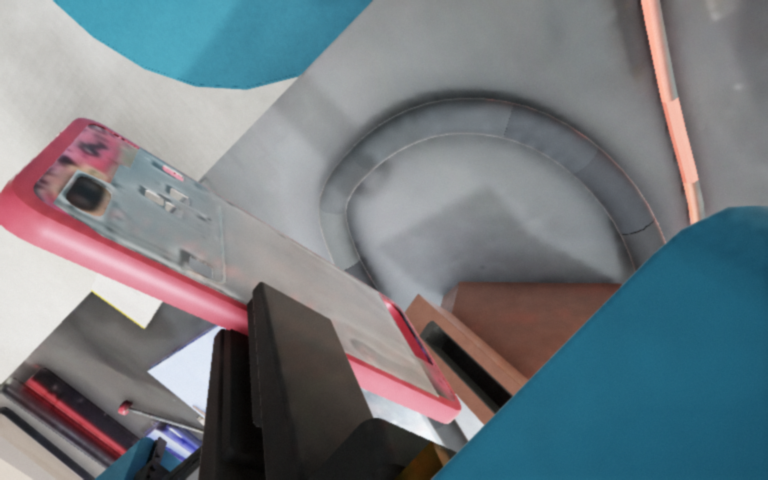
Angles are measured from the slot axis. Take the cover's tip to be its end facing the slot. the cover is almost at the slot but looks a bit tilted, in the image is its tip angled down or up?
its tip is angled down.
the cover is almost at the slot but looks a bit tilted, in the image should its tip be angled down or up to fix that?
its tip should be angled up.
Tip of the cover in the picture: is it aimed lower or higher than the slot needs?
lower
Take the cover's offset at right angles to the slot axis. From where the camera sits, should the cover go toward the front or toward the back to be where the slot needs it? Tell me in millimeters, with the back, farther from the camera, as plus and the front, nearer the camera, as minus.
-8.7 mm
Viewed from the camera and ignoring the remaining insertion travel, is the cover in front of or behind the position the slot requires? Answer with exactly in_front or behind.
behind
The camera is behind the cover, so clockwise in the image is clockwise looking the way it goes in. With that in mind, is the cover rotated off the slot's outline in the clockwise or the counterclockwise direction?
It's rotated off in the clockwise direction.
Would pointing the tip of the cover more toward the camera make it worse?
Yes
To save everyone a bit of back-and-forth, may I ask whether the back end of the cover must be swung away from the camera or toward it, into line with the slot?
Toward
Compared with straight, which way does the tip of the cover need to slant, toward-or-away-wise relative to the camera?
Away from the camera
